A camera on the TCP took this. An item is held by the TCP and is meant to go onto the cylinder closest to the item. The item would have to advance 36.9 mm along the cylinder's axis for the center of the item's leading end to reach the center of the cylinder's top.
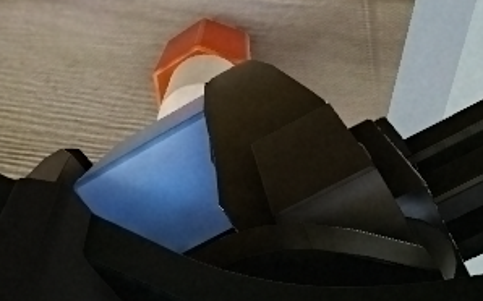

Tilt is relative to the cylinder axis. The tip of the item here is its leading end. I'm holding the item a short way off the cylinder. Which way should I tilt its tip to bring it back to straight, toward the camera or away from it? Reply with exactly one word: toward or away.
toward

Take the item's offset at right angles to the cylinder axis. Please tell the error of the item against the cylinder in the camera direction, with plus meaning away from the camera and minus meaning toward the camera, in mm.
-8.9 mm

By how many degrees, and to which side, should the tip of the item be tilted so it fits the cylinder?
4° to the left

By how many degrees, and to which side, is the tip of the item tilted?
4° to the right

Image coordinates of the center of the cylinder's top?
(201, 125)

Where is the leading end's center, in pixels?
(195, 165)

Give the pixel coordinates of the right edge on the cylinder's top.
(246, 133)

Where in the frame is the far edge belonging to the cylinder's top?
(195, 164)

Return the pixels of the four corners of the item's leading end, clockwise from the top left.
(113, 144), (218, 84), (279, 187), (172, 243)

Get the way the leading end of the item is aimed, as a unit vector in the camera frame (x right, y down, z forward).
[0.11, -0.06, 0.99]

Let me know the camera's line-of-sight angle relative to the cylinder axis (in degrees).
28

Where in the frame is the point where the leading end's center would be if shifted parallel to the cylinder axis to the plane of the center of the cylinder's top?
(205, 100)

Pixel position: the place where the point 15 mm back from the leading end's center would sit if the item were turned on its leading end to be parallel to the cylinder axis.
(188, 205)
